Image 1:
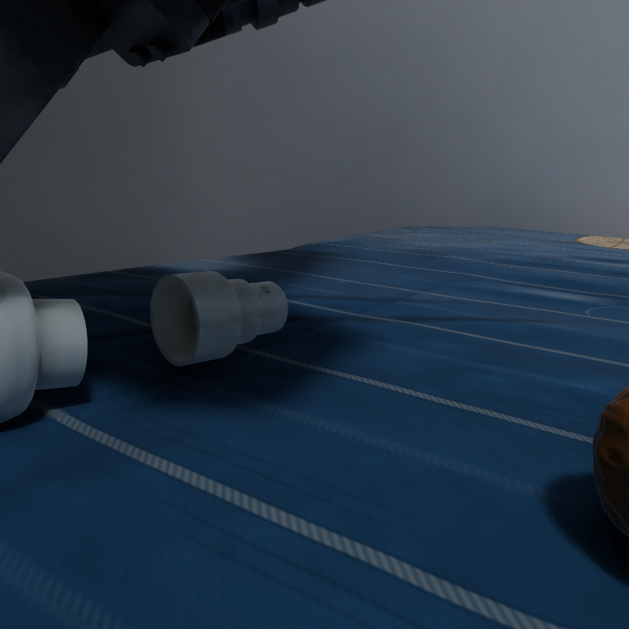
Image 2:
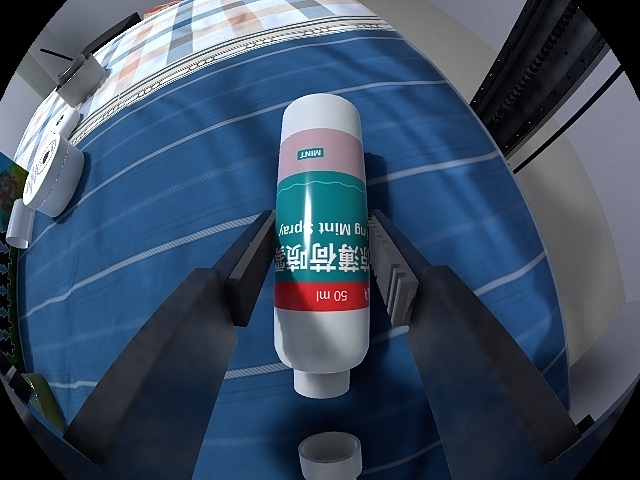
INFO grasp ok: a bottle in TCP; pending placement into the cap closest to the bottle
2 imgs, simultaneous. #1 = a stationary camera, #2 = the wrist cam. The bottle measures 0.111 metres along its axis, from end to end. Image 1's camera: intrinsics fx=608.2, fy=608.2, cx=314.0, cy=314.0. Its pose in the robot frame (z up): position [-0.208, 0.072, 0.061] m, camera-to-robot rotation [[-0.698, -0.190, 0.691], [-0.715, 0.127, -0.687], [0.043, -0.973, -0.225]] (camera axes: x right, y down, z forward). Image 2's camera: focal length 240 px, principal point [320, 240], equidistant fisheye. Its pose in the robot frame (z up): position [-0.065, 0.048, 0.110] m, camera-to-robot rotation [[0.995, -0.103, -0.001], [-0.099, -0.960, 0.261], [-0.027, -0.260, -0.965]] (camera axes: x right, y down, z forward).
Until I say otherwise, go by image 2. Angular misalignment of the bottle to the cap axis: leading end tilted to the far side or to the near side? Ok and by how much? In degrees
5 deg to the far side
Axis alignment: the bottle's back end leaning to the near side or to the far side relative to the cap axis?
Near side
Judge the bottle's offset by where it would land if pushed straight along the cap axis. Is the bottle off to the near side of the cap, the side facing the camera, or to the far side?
far
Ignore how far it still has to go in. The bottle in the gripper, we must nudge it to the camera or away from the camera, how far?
To the camera, 2 mm.
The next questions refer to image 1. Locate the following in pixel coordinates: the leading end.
[72, 342]
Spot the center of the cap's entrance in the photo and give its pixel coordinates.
[173, 320]
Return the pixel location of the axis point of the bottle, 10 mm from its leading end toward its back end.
[27, 344]
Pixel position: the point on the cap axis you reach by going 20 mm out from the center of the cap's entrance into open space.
[102, 330]
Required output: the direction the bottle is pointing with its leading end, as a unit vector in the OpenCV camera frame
[0.78, -0.02, 0.63]
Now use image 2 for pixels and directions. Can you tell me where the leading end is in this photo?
[321, 386]
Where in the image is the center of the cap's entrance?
[329, 446]
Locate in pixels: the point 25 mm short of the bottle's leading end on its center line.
[321, 323]
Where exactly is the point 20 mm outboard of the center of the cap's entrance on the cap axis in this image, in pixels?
[324, 405]
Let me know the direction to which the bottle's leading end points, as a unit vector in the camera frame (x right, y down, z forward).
[0.00, 0.99, -0.17]
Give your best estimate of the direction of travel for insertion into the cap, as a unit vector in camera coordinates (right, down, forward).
[0.10, 0.96, -0.25]
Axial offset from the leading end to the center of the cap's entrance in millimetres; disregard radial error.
27 mm
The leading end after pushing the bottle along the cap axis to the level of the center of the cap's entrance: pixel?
[328, 444]
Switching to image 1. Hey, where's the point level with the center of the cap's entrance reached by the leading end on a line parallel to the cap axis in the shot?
[174, 327]
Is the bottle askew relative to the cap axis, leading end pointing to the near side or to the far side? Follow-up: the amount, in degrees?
4 deg to the near side
